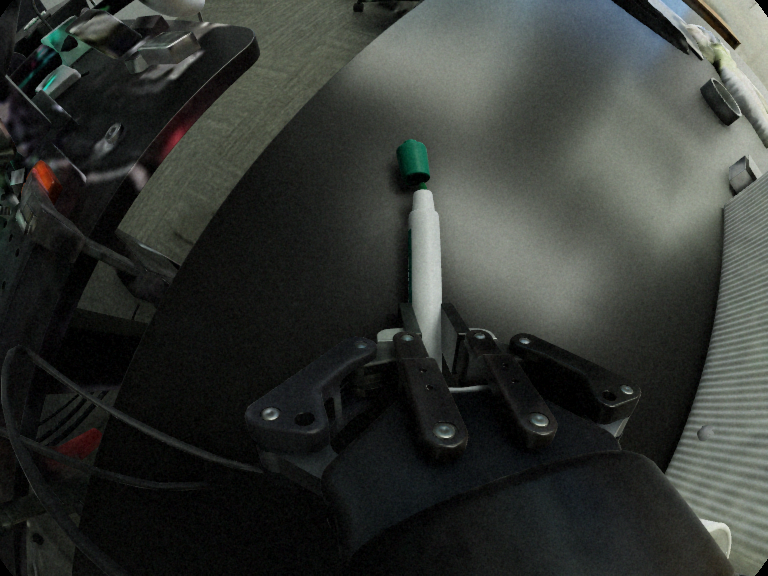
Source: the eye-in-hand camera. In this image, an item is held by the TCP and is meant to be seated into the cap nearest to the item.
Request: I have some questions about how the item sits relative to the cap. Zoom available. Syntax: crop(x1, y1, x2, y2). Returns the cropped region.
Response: crop(380, 160, 480, 260)
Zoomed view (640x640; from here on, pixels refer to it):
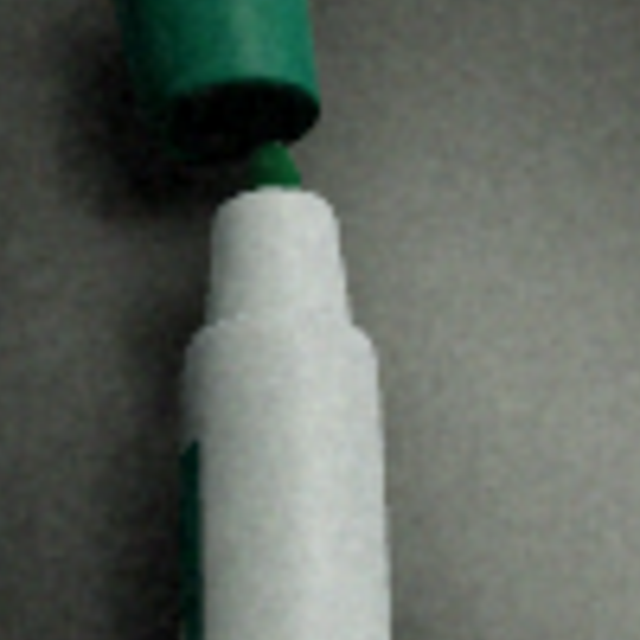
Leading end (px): [272, 150]
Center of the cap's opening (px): [233, 124]
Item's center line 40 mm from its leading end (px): [283, 551]
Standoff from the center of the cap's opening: 3.3 mm
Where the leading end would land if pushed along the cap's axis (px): [267, 120]

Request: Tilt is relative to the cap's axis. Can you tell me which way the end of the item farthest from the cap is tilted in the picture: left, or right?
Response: Left

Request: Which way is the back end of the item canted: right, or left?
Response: It's canted left.
